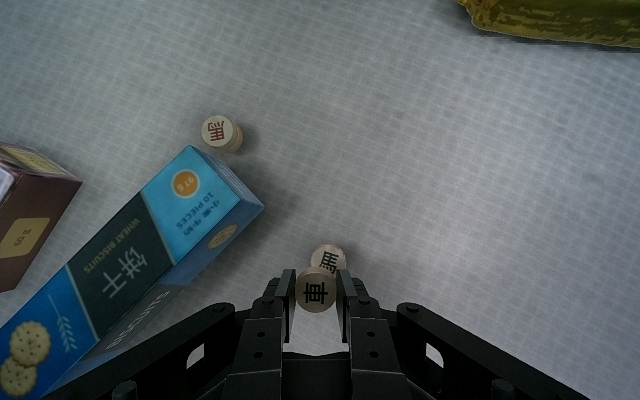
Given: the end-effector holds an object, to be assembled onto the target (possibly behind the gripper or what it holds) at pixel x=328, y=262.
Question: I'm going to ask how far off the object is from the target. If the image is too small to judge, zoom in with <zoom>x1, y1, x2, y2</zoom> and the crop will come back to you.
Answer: <zoom>260, 220, 380, 340</zoom>
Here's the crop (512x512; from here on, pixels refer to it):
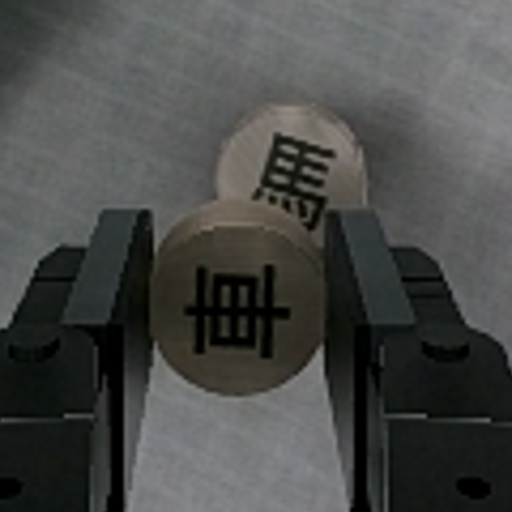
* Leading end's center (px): (238,278)
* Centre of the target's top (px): (290,183)
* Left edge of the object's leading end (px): (151,279)
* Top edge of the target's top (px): (290,106)
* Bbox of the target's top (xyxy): [215, 107, 366, 258]
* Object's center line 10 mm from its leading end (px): (238,309)
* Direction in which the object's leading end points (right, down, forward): [-0.01, -0.09, 1.00]

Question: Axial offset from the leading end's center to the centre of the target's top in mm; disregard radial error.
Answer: Can't tell exactly from nearly end-on: about 17 to 37 mm. A look from the side would settle it.
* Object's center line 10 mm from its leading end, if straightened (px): (233,298)
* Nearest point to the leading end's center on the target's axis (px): (286,211)

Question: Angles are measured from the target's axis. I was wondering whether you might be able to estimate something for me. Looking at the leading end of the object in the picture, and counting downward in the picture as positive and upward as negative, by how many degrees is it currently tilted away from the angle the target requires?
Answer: -9°

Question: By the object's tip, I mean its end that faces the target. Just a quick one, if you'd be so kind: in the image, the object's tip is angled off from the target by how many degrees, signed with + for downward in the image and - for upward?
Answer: -9°

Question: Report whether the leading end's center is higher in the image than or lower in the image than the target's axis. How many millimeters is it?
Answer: 9.5 mm lower

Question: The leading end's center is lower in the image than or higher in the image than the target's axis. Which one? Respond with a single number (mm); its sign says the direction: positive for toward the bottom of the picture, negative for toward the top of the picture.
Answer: 9.5

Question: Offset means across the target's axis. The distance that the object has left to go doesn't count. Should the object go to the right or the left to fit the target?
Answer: It should go to the right.

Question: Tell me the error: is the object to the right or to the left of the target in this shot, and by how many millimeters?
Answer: To the left, 6.9 millimeters

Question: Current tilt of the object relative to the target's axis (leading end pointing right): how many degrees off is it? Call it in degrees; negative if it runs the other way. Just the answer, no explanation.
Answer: -4
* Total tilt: 9 degrees
